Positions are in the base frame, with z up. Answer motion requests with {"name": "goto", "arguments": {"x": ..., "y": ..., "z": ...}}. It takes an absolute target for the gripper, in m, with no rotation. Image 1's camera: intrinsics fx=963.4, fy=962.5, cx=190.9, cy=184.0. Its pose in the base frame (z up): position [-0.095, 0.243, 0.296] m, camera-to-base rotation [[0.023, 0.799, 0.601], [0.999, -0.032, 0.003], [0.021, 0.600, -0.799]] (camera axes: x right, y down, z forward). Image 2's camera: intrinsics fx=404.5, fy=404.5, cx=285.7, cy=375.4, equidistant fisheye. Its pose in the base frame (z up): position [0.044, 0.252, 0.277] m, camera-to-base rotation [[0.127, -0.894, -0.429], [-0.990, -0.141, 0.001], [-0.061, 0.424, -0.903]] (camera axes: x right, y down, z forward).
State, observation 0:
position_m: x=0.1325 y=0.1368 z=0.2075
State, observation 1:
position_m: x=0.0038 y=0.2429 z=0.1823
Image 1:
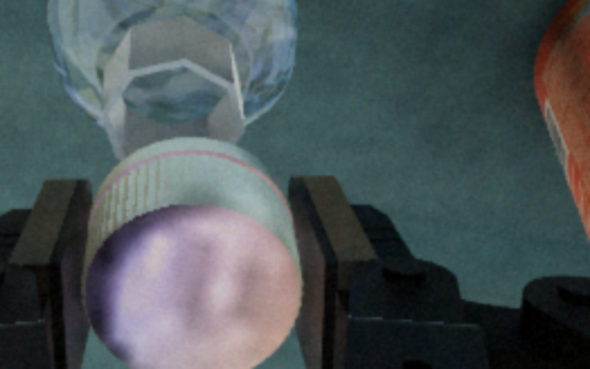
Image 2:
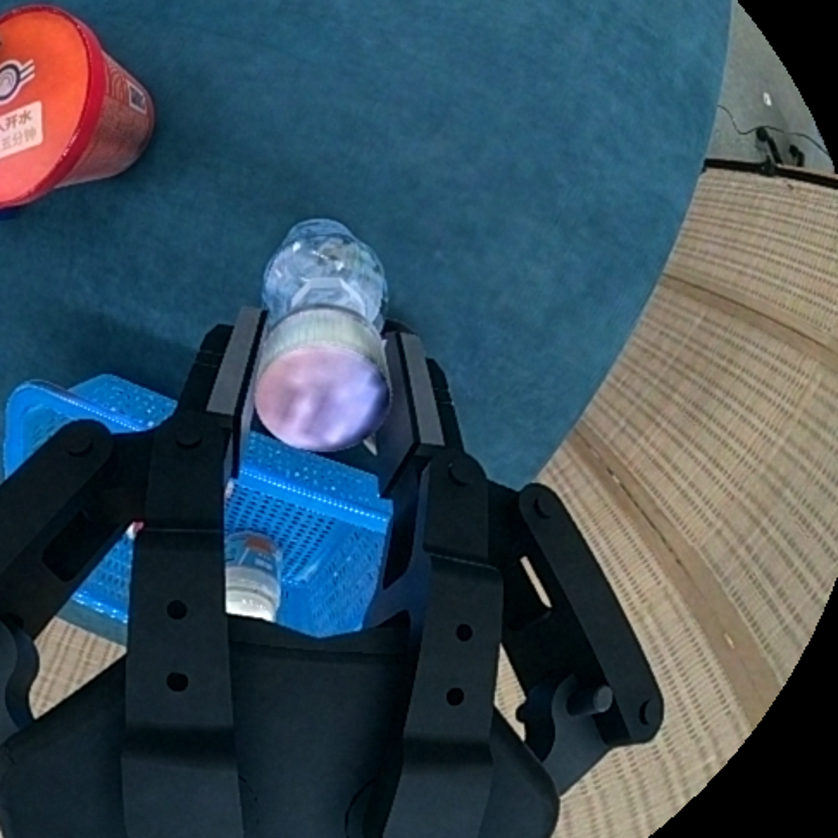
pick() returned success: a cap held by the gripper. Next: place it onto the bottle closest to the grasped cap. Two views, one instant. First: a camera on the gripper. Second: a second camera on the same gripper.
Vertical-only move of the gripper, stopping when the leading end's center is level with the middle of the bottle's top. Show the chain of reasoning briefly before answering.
Now at x=0.0038 y=0.2429 z=0.1823
Move by x=0.0000 y=0.0000 z=-0.0308
x: 0.0038 + 0.0000 = 0.0038
y: 0.2429 + 0.0000 = 0.2429
z: 0.1823 - 0.0308 = 0.1515
Answer: {"name": "goto", "arguments": {"x": 0.0038, "y": 0.2429, "z": 0.1515}}
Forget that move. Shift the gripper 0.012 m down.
{"name": "goto", "arguments": {"x": 0.0038, "y": 0.2429, "z": 0.1703}}
